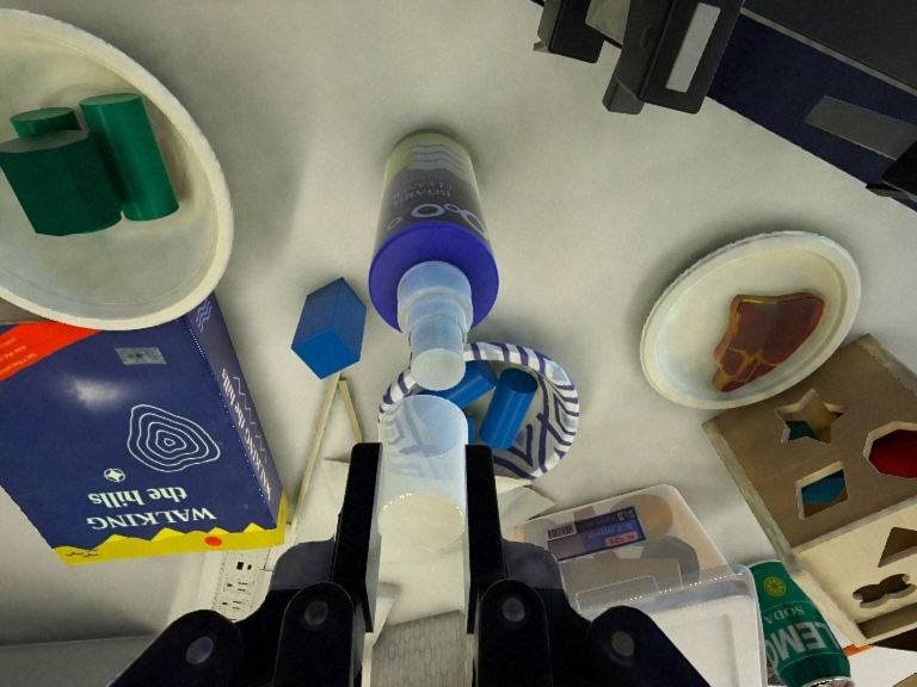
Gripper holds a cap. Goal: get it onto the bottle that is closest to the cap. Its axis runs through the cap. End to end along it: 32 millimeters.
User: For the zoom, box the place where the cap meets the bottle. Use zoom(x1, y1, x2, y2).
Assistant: zoom(250, 260, 570, 580)
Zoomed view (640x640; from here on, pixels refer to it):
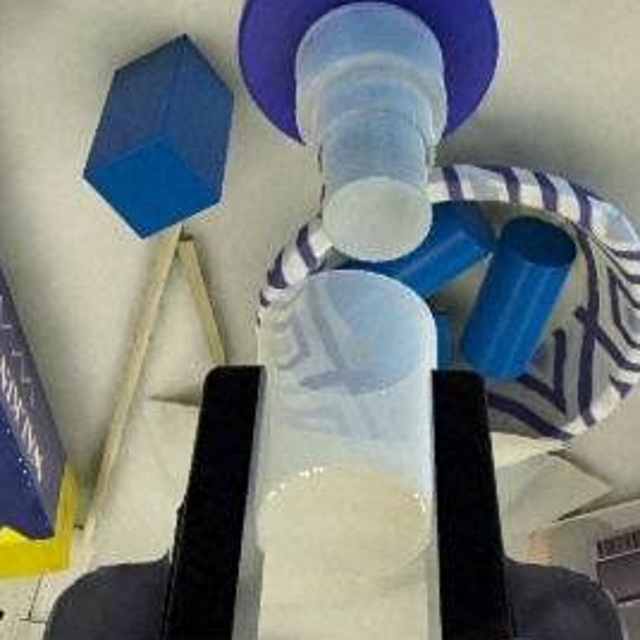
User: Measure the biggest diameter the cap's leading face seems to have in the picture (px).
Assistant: 177 px
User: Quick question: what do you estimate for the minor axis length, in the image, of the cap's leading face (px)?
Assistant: 129 px
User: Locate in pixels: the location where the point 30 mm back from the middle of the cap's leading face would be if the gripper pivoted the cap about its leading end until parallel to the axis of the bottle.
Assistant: (348,521)
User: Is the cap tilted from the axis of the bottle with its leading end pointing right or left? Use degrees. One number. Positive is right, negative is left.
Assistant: +1
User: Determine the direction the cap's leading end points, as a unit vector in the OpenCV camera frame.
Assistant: [-0.04, -0.57, 0.82]
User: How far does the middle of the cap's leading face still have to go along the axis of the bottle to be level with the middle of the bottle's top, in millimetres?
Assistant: 23.5 mm
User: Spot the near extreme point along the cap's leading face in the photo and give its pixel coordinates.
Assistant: (345,268)
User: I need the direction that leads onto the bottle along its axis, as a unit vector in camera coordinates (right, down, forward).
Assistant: [-0.05, -0.59, 0.81]
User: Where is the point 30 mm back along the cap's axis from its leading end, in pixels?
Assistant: (343,516)
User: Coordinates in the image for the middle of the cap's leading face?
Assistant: (347,336)
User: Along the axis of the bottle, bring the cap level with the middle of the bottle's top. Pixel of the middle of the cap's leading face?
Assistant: (347,229)
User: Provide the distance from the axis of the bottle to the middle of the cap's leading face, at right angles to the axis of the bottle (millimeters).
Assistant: 4.8 mm
